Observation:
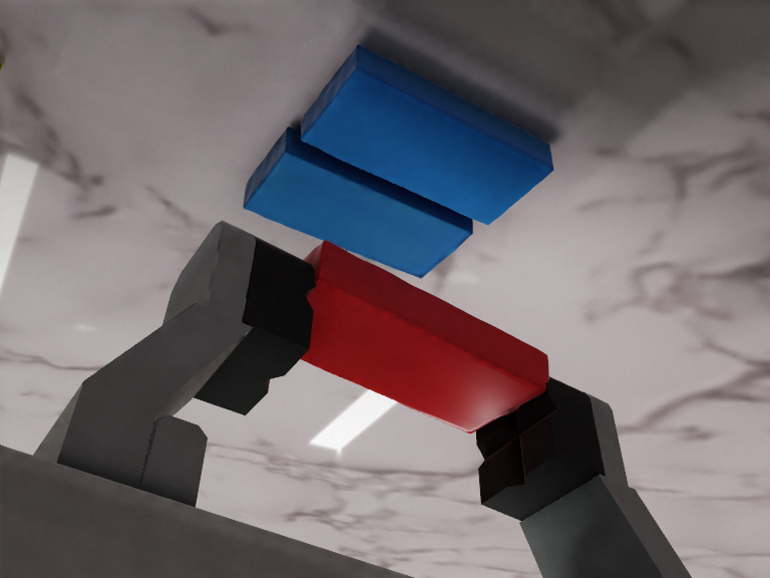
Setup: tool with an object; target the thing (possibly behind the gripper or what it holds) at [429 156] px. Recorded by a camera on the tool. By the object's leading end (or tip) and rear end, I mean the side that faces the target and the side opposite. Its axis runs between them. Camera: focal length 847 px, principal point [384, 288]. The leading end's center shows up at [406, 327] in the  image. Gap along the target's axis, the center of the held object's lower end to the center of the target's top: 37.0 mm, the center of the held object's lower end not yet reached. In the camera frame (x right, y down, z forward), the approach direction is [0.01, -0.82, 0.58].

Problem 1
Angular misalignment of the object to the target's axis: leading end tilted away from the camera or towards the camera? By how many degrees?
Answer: 2° away
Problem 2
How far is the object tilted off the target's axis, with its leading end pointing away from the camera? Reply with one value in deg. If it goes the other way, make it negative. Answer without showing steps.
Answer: 2
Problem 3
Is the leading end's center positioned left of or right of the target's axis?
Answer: Left
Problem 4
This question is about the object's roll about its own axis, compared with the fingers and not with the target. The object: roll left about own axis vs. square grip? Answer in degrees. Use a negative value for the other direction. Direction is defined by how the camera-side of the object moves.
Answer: -2
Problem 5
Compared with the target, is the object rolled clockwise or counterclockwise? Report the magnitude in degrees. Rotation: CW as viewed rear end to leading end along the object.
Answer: 3° clockwise
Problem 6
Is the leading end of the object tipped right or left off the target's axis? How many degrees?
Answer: 4° right
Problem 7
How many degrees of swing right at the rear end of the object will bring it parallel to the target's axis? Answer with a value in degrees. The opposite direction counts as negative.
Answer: 4
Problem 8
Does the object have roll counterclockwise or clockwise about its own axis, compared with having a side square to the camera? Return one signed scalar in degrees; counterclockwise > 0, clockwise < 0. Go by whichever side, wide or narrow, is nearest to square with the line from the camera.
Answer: -34
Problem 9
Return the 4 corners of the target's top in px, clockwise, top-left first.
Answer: [355, 68], [556, 170], [488, 228], [297, 142]
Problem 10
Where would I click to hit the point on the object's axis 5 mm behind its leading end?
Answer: [404, 354]
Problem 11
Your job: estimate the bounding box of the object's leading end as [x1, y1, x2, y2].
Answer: [257, 237, 549, 398]
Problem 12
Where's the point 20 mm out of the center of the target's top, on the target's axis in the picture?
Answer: [431, 242]
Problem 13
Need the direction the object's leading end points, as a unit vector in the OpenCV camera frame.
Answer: [0.09, -0.79, 0.61]
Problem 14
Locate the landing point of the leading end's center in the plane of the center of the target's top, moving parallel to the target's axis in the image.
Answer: [406, 156]
